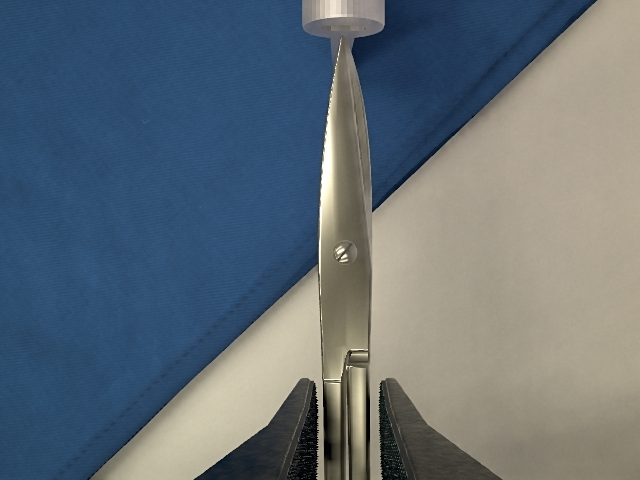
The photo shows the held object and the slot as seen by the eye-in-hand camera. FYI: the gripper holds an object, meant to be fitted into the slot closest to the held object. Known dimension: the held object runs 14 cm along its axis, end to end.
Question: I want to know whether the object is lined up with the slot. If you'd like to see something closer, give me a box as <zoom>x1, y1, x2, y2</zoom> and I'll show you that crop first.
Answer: <zoom>250, 0, 430, 180</zoom>
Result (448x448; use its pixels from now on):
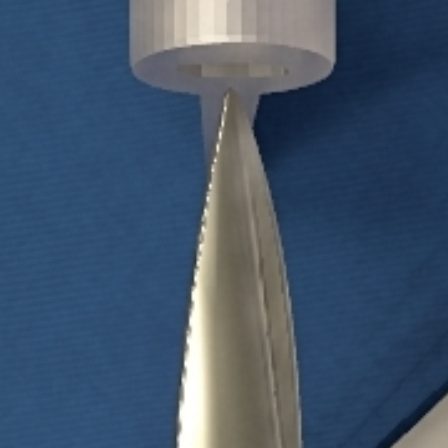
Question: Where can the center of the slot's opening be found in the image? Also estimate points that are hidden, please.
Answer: (232, 70)
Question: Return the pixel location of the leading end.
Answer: (233, 90)
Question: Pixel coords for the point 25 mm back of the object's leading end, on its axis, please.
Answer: (236, 374)
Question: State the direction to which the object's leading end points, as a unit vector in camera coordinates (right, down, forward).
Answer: [-0.01, -1.00, 0.08]
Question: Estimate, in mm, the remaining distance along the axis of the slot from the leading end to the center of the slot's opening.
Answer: 1.7 mm
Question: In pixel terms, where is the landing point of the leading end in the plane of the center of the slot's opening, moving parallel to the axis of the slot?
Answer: (232, 70)
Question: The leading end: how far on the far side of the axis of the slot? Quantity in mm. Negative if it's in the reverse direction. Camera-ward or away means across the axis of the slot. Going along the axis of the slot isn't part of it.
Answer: 0.0
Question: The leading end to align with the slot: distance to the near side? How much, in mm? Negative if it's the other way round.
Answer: 0.0
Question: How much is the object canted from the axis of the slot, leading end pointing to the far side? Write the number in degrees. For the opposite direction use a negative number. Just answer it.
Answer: +6
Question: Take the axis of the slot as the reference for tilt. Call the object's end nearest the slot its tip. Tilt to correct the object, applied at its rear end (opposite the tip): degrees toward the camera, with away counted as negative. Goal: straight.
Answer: -6°
